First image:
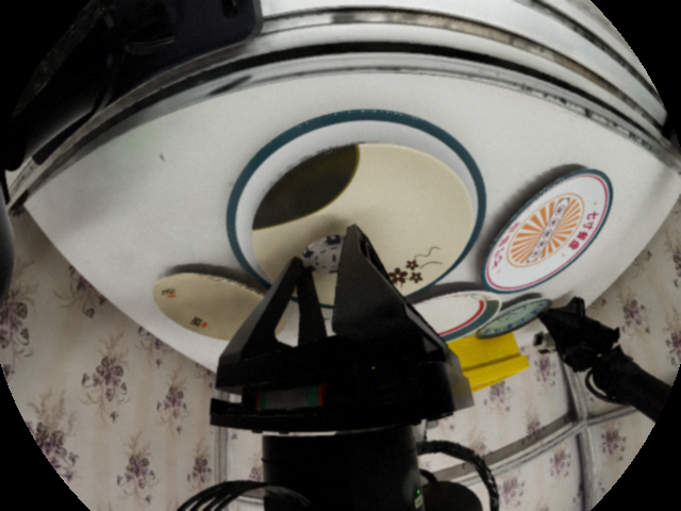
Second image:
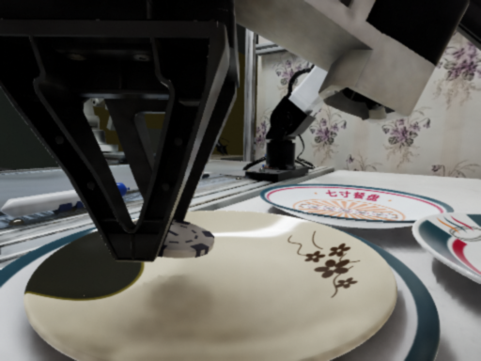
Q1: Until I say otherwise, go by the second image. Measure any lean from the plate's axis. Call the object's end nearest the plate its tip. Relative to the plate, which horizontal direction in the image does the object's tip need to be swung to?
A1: Right
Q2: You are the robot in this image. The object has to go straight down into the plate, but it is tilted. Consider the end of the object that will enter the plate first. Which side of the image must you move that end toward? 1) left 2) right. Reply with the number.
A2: 2
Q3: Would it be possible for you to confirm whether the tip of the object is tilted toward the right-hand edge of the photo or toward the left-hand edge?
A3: It is tilted toward the left-hand edge.
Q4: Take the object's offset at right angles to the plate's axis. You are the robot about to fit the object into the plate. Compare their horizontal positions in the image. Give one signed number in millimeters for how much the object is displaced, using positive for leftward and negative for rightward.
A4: +23 mm
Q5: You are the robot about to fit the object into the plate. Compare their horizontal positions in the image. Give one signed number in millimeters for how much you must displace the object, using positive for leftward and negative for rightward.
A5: -23 mm
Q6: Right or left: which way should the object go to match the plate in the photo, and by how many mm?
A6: Right, 23 mm
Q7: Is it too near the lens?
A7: Yes
